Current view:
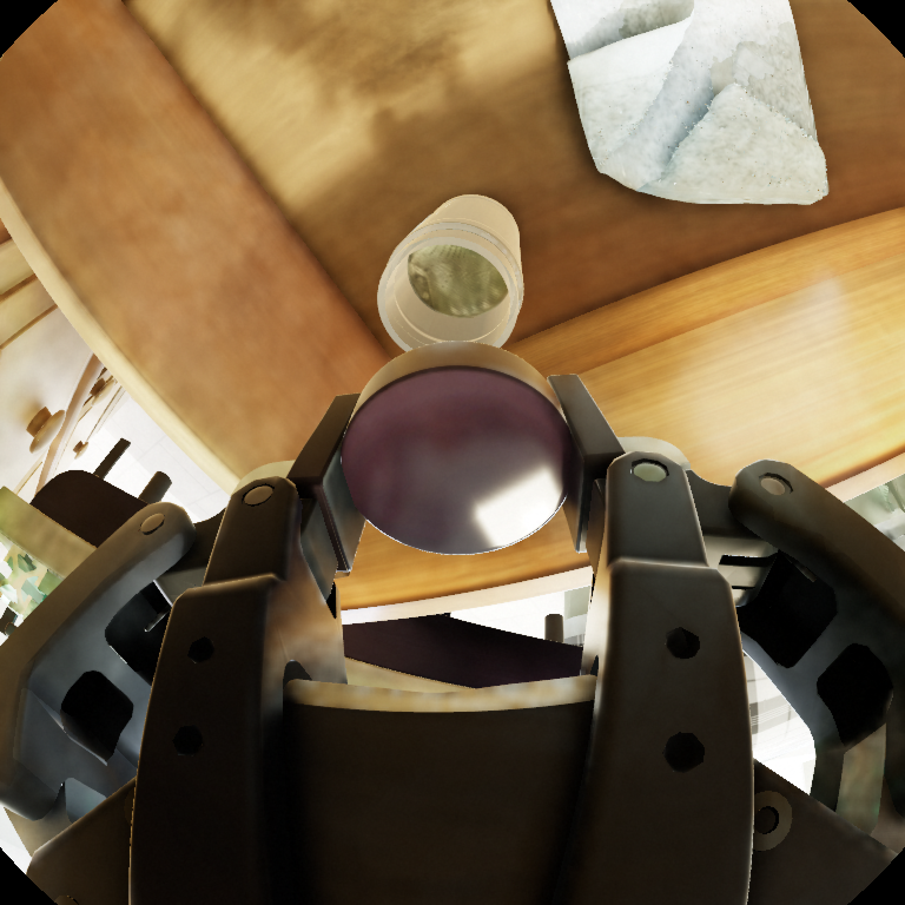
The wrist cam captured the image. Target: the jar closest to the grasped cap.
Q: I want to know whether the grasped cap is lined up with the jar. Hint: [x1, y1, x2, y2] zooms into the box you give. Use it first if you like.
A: [270, 120, 670, 520]
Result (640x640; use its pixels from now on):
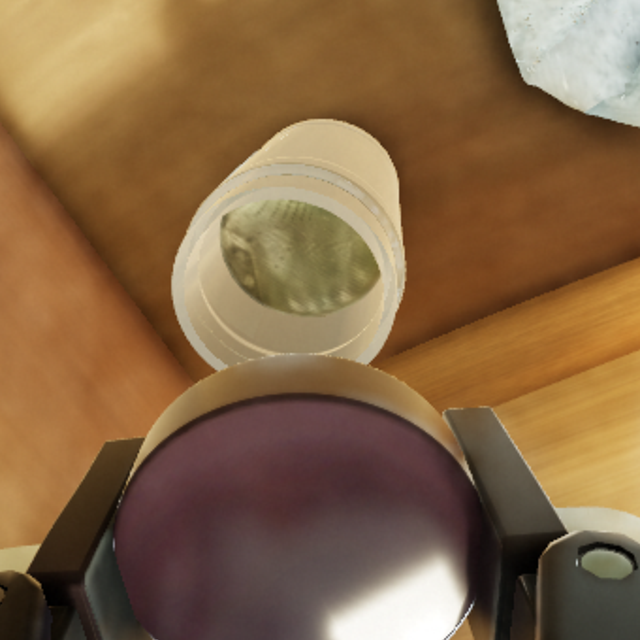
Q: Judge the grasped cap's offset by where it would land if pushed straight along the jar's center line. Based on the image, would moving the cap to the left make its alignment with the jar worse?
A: No
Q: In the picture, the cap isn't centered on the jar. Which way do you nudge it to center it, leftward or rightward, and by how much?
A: Leftward, 9.9 mm
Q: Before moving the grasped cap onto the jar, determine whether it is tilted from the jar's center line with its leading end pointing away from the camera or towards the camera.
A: away
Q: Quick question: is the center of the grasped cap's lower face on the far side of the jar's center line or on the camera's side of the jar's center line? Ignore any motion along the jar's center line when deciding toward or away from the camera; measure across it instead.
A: far side
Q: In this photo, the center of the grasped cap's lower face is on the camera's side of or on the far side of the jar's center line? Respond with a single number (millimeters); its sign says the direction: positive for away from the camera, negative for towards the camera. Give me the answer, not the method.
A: 11.5
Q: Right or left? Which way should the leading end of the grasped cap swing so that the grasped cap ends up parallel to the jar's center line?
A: right
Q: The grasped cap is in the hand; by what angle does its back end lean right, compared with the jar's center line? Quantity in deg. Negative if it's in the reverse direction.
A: 4
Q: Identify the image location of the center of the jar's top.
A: (282, 297)
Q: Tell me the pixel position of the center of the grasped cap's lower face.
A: (300, 515)
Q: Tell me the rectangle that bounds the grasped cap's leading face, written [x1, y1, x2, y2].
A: [132, 352, 468, 637]
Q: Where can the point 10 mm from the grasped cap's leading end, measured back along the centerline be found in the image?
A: (300, 563)
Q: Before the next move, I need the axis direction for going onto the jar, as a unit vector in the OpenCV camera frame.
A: [0.11, -0.67, 0.73]
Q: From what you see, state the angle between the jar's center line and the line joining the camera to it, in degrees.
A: 23
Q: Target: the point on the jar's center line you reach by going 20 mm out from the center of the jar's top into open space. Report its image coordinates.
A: (264, 349)
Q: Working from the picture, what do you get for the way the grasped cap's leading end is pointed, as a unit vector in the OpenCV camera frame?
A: [0.02, -0.58, 0.81]
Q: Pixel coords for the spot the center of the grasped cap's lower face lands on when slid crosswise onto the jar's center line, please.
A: (238, 425)
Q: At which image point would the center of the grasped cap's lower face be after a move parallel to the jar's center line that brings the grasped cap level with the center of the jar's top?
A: (324, 367)
